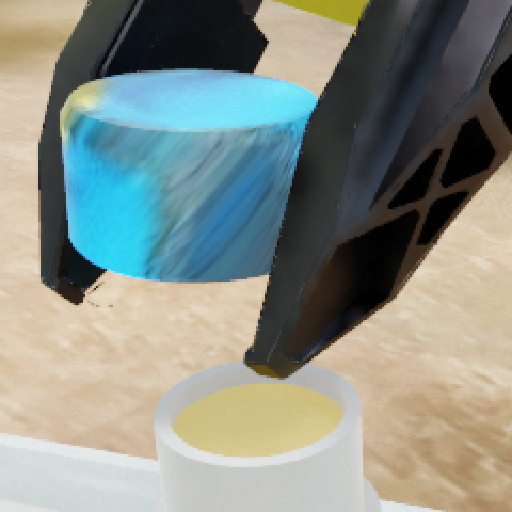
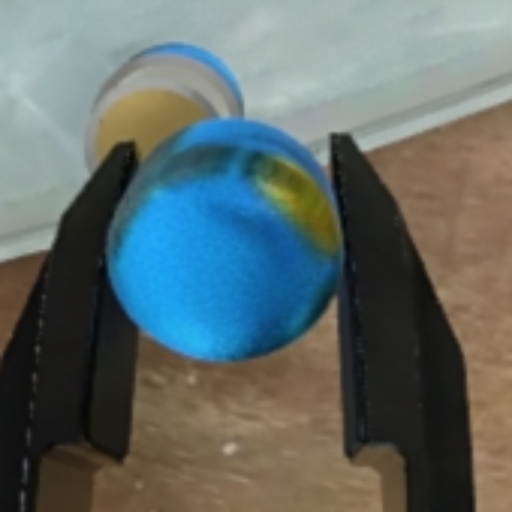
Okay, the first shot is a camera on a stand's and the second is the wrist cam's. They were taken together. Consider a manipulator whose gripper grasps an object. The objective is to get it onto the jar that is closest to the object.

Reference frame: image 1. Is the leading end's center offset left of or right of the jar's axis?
left
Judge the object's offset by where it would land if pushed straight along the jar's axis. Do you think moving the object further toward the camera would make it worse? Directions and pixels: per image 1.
No
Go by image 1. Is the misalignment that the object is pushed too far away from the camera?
Yes
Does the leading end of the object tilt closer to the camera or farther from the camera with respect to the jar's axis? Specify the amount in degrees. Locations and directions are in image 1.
1.4 degrees closer
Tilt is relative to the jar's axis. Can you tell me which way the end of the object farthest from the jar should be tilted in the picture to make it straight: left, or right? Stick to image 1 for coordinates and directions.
Left
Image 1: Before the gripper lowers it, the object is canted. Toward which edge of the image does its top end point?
Right
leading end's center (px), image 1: (199, 236)
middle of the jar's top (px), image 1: (258, 408)
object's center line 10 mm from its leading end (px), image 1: (197, 163)
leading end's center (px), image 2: (231, 216)
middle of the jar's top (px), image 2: (155, 150)
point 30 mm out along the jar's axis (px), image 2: (129, 200)
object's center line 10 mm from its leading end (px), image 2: (227, 242)
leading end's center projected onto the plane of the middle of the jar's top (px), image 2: (233, 183)
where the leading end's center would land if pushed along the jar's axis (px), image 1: (211, 359)
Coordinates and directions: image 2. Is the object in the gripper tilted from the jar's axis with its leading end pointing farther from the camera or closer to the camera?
closer
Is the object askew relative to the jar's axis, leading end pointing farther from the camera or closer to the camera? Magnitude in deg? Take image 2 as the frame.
3.9 degrees closer
